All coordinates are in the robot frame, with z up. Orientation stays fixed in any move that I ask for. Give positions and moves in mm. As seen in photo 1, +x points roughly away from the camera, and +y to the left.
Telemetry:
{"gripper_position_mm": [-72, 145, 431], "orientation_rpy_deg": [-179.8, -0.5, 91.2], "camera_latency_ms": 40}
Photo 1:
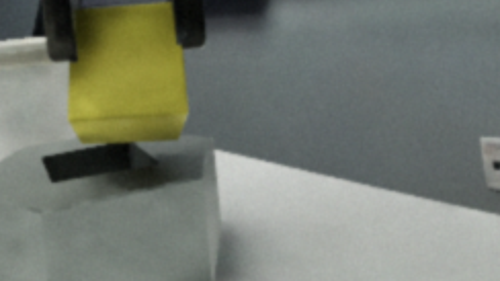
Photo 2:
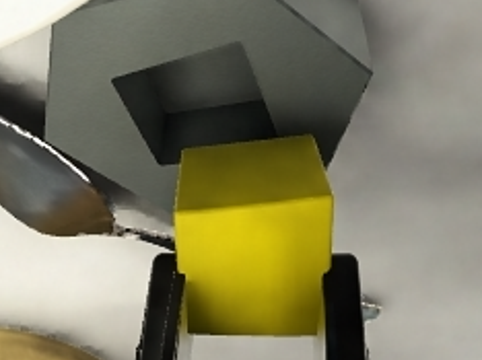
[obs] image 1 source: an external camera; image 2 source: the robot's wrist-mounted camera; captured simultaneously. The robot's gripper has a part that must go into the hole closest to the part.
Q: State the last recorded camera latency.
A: 40 ms
